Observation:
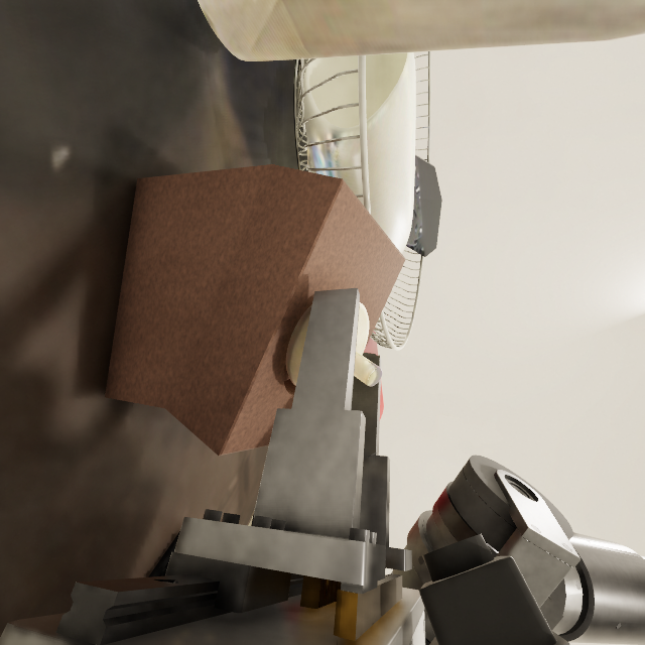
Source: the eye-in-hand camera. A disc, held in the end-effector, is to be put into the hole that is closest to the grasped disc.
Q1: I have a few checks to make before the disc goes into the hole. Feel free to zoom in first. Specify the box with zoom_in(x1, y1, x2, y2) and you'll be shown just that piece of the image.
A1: zoom_in(180, 220, 420, 460)
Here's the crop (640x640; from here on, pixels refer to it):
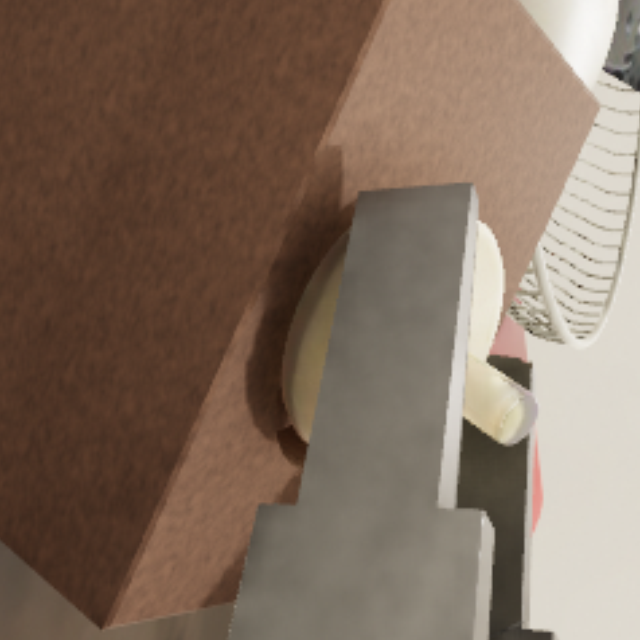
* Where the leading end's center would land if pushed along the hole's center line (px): [359, 316]
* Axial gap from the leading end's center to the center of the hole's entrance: 1.9 mm
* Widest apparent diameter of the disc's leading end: 266 px
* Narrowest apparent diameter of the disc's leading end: 135 px
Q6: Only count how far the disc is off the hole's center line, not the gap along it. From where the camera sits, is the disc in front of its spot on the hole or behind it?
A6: in front
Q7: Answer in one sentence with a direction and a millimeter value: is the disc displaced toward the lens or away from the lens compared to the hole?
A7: It is displaced 7.3 mm toward the lens.
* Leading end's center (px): [369, 321]
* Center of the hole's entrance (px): [366, 353]
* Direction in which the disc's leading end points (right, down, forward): [-0.78, -0.35, 0.51]
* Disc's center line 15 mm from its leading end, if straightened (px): [449, 362]
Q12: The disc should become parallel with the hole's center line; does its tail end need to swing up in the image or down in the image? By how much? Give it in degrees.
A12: 1° down
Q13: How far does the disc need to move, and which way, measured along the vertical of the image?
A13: 4.7 mm toward the bottom
